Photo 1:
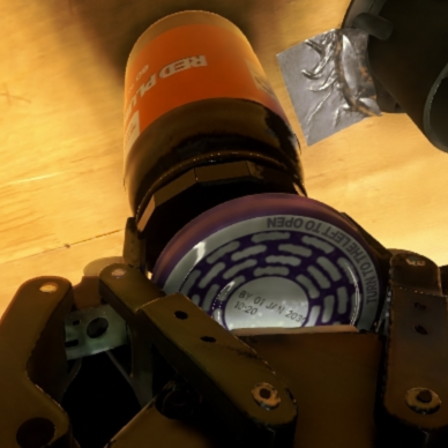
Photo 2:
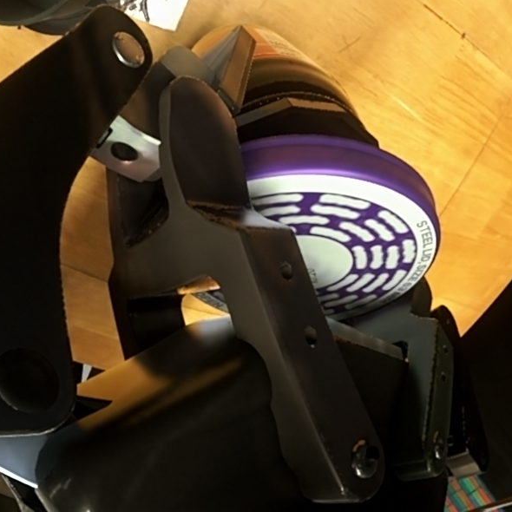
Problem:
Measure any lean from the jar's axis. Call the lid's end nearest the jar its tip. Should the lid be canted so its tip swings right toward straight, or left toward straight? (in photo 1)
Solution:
Right
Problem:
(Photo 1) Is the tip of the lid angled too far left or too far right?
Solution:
Too far left
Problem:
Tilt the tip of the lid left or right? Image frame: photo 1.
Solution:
Right
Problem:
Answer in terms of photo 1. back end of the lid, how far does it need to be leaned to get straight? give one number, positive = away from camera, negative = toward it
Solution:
+18.6°
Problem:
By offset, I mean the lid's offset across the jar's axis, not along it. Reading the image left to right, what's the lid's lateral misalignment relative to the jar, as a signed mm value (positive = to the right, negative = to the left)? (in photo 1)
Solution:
+6.4 mm
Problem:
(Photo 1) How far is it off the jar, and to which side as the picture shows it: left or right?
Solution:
6.4 mm to the right
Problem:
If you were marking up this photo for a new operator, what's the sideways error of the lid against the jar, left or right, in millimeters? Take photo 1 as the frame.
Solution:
Right, 6.4 mm
